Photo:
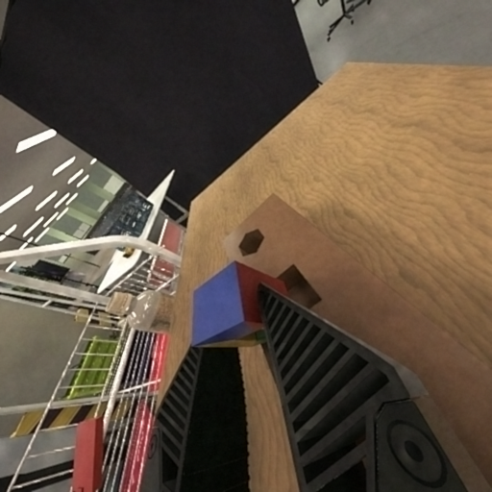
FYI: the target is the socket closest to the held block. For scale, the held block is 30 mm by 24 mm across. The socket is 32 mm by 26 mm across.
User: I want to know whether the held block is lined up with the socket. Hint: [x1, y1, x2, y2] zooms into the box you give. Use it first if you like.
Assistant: [170, 220, 340, 390]
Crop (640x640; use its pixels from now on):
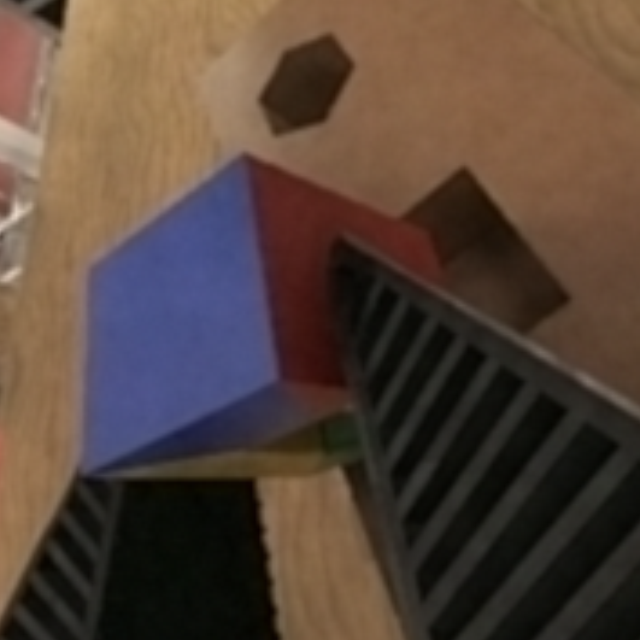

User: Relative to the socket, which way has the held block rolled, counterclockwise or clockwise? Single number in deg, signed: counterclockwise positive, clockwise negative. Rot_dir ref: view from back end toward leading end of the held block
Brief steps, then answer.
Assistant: Across its leading end, its midline runs from (349, 274) to (392, 447)
Matched to the socket, that would run from (335, 284) to (409, 437)
So it's rolled about 14° clockwise
So: -14

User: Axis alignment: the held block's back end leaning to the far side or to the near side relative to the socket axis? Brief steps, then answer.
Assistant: Leading end at (368, 353)
30 mm back along its center line: (205, 320)
If it were straight, that would be at (226, 296)
The difference has a component of 10.1 px to the far side
At about 6.22 px/mm, that's 10.1 / 6.22 = 1.6 mm
Its back end leans asin(1.6 / 30) = 3° that way, so its leading end points to the near side
So: far side

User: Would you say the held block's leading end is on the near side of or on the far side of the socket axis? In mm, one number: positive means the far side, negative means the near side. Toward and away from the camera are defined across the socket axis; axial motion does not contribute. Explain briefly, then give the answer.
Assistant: Leading end at (368, 353), socket at (426, 291)
Gap along the axis ≈ 4.7 mm
Pushed straight in, it lands at (385, 360)
Its miss has a component of 12.4 px to the far side
Scale that way ≈ 6.1 px/mm
Offset = 12.4 / 6.1 = 2.0 mm
So: +2.0

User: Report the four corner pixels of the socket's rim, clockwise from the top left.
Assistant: (316, 284), (464, 163), (573, 299), (383, 436)

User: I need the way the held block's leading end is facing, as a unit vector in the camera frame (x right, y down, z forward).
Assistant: [0.69, 0.38, 0.62]

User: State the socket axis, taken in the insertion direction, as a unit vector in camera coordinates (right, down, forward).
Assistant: [0.61, 0.47, 0.64]

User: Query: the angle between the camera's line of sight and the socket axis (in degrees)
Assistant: 31

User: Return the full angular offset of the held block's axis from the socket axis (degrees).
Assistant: 7
